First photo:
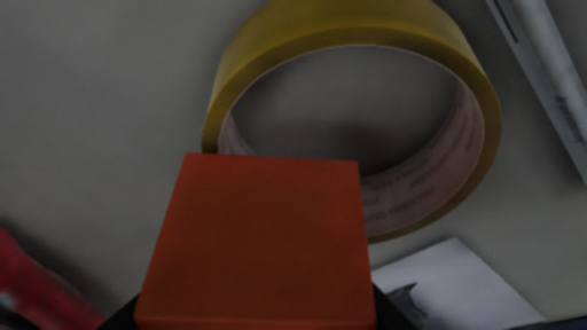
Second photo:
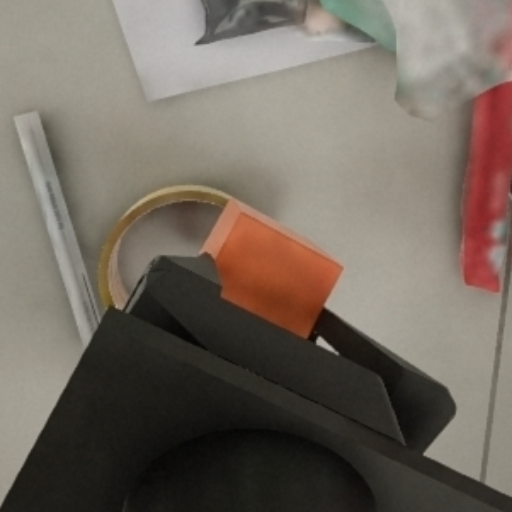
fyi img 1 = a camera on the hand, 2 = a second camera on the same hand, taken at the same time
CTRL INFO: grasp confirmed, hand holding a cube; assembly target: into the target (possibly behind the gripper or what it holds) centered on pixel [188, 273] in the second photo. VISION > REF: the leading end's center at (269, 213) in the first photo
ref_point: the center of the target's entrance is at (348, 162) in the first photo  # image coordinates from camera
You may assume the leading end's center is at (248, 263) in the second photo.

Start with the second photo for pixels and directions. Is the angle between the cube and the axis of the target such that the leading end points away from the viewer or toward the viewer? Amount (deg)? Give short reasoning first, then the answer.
If it were straight, the cube would be seen about 16° from end-on
It's seen about 16° from end-on
Its rear end leans 16 - 16 = 0°
Final answer: 0°
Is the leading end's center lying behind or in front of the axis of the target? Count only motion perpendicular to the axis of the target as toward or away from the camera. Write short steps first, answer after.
The second photo: leading end at (248, 263), target at (188, 273)
The first photo: leading end at (269, 213), target at (348, 162)
Let g be the gap along the axis, d the offset away from the second photo's camera, and s the offset to the right in the second photo
s ≈ 29.7 mm
In the second photo it looks -5.9 mm out along the axis: 0.28 g + 0.94 d - 0.21 s = -5.9
In the first photo it looks 12.7 mm out along the axis: 0.68 g - 0.68 d + 0.29 s = 12.7
Solving: g = 4.9 mm, d = -1.1 mm
Final answer: In front
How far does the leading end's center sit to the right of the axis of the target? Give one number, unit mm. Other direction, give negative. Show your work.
Leading end at (248, 263), target at (188, 273)
Gap along the axis ≈ 4.9 mm
Pushed straight in, it lands at (247, 260)
Its miss has a component of 59.6 px to the right
Scale that way ≈ 2.01 px/mm
Offset = 59.6 / 2.01 = 29.7 mm
Final answer: +29.7
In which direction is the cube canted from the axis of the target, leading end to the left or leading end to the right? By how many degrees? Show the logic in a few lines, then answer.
Leading end at (248, 263)
30 mm back along its center line: (255, 281)
If it were straight, that would be at (255, 281)
The difference has a component of 0.4 px to the right
At about 2.32 px/mm, that's 0.4 / 2.32 = 0.2 mm
Its rear end leans asin(0.2 / 30) = 0° that way
Final answer: 0°
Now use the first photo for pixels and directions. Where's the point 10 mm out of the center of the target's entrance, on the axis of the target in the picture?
(351, 186)
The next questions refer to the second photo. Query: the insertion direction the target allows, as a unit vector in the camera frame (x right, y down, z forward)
[-0.12, -0.06, 0.99]
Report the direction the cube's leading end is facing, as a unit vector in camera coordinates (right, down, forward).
[-0.13, -0.06, 0.99]
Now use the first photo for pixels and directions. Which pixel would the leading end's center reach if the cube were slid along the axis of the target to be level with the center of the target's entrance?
(270, 202)
